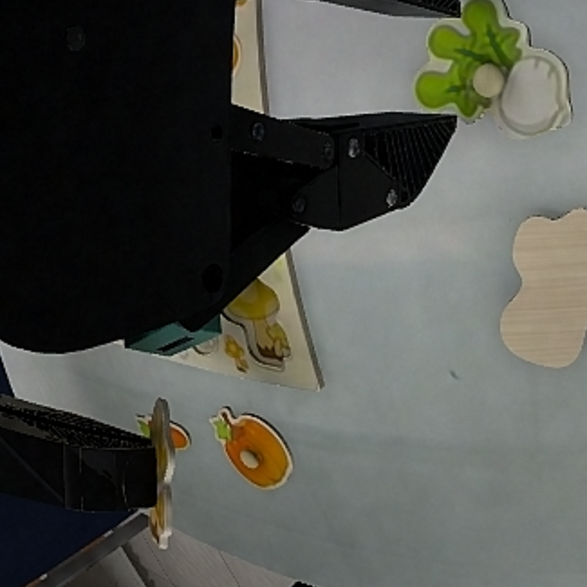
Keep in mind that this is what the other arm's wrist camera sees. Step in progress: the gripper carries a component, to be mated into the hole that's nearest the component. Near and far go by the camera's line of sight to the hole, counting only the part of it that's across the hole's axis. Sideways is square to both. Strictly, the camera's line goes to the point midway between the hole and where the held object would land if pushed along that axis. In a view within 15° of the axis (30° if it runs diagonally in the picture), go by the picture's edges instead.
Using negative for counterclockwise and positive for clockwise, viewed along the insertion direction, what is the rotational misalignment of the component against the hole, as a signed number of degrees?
-12°
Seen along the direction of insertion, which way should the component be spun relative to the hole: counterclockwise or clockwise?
It should be spun clockwise.
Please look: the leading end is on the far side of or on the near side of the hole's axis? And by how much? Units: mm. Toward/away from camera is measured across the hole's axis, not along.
Can't tell exactly from this view: somewhere between 12.0 mm to the near side and 3.0 mm to the far side. A closer look or another angle would help.
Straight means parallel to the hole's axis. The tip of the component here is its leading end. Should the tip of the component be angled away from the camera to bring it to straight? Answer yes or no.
no
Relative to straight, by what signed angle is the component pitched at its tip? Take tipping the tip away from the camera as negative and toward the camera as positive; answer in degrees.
-12°
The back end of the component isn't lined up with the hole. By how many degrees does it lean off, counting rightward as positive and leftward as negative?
-8°
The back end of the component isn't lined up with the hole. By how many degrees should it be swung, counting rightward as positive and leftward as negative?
+8°
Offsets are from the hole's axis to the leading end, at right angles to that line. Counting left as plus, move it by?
-10.1 mm
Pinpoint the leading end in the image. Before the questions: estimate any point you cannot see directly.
(159,399)
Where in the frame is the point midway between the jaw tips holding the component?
(153,470)
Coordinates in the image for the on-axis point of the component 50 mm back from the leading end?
(161,507)
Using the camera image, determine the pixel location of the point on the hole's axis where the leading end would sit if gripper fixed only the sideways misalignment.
(181,403)
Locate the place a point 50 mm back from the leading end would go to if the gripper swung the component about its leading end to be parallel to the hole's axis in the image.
(178,511)
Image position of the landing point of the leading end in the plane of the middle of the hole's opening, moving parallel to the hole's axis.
(154,338)
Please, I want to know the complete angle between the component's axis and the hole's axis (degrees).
15°
